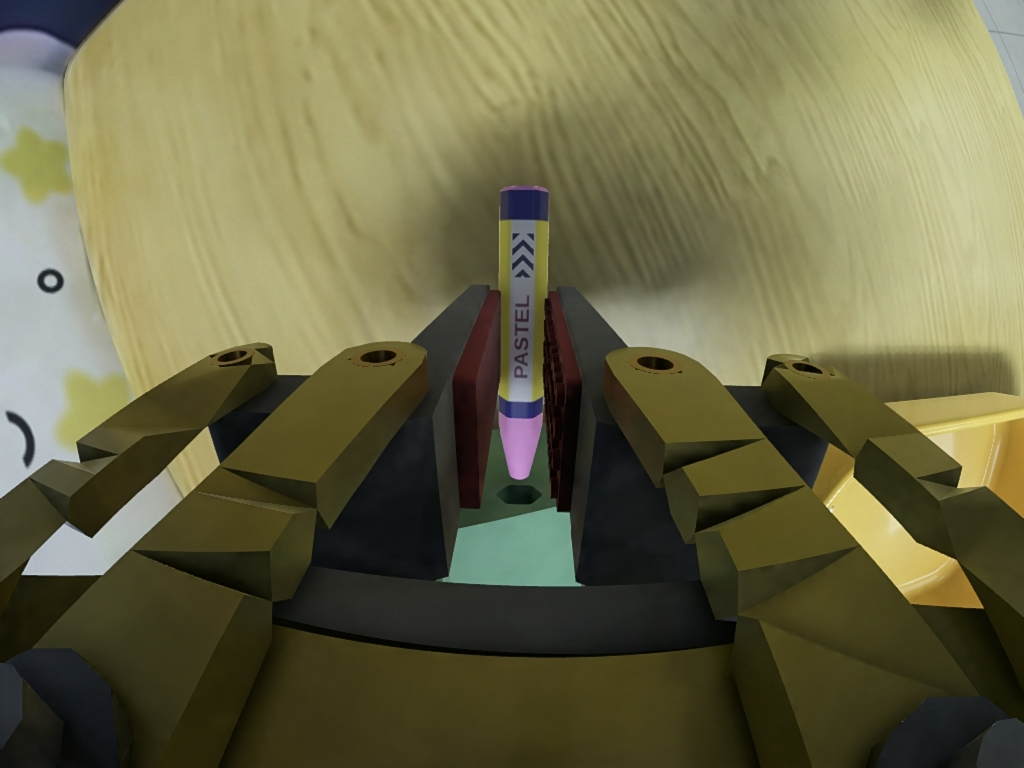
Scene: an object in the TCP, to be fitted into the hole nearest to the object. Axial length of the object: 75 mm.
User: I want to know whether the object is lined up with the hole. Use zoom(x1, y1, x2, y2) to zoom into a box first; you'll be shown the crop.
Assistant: zoom(400, 280, 640, 520)
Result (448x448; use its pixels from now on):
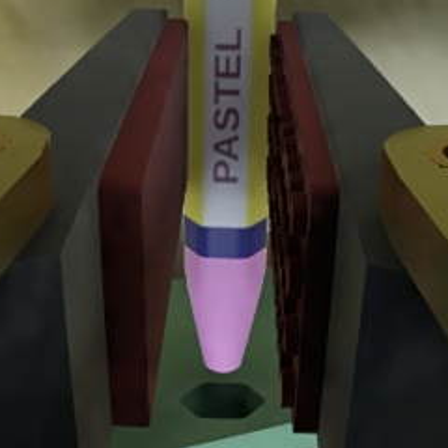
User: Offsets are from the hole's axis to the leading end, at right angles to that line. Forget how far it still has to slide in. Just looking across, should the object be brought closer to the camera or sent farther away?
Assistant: closer
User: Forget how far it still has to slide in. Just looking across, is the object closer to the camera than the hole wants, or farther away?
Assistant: farther away
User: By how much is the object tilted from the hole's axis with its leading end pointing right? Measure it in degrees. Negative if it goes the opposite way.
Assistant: -1
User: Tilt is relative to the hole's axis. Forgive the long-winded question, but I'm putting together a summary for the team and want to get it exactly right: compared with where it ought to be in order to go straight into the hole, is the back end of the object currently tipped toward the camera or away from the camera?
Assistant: Toward
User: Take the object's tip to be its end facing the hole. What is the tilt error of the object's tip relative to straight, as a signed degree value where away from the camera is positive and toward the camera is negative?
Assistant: +4°
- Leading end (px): (222, 366)
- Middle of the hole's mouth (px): (222, 400)
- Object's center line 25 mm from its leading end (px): (226, 206)
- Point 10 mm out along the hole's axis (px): (223, 338)
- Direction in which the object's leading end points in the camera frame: [-0.01, 0.95, 0.31]
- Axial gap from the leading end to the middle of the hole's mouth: 4.1 mm
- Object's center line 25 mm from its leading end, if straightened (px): (223, 202)
